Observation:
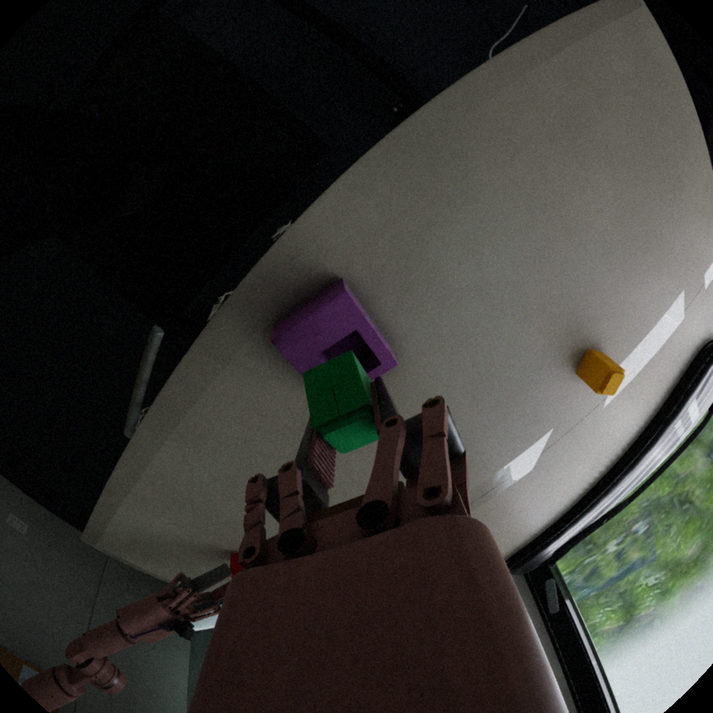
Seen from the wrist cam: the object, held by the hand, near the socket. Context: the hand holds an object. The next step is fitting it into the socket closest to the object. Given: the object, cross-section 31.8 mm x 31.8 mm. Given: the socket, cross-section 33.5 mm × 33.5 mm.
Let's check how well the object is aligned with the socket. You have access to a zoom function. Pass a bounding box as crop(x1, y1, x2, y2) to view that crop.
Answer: crop(200, 250, 430, 480)
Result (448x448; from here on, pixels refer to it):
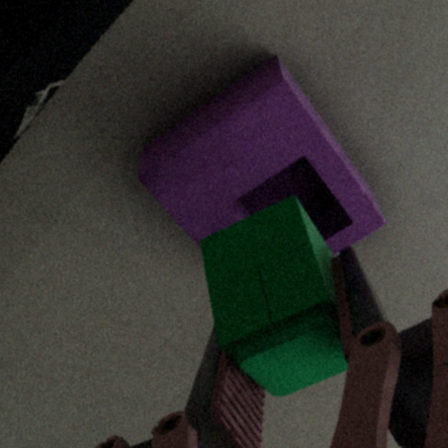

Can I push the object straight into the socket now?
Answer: Not yet. Swing the object's rear end 5.2° left and 15.2° to the near side, pivoting on its leading end. Twist it 7.6° counterclockwise, as seen from its rear end. Shift the object 9.0 mm right and 8.1 mm to the far side. Then guide it straight in.

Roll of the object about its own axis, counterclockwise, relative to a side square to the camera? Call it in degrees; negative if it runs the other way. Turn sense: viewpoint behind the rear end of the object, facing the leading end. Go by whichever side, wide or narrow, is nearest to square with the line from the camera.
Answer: 15.2

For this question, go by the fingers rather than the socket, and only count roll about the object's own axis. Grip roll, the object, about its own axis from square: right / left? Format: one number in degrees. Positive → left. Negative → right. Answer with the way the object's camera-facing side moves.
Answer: -1.3
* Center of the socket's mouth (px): [290, 215]
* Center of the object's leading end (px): [268, 246]
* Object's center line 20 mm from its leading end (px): [282, 297]
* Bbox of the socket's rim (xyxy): [224, 155, 353, 268]
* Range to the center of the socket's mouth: 22.5 cm
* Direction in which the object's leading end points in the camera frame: [-0.24, -0.69, 0.69]
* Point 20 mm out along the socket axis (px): [296, 246]
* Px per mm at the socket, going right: 2.8
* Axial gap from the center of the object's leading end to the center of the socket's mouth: 29.8 mm
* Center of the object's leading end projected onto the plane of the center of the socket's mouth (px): [262, 199]
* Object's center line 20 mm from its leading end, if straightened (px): [273, 286]
